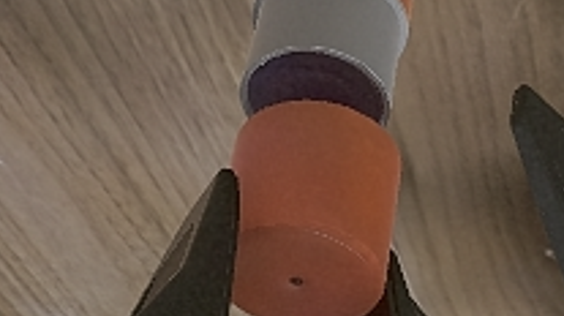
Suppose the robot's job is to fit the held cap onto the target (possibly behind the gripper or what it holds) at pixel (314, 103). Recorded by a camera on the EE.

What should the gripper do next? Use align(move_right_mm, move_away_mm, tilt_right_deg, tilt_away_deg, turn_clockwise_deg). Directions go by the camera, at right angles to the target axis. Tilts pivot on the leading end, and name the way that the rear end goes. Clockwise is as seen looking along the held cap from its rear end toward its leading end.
align(-2.2, -5.7, -1, -1, 0)
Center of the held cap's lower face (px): (317, 159)
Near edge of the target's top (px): (324, 48)
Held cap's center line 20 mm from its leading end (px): (300, 256)
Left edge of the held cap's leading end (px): (234, 143)
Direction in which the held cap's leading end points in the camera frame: [0.09, -0.73, 0.68]
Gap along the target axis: 6.6 mm
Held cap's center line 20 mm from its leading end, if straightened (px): (299, 255)
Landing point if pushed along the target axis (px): (323, 130)
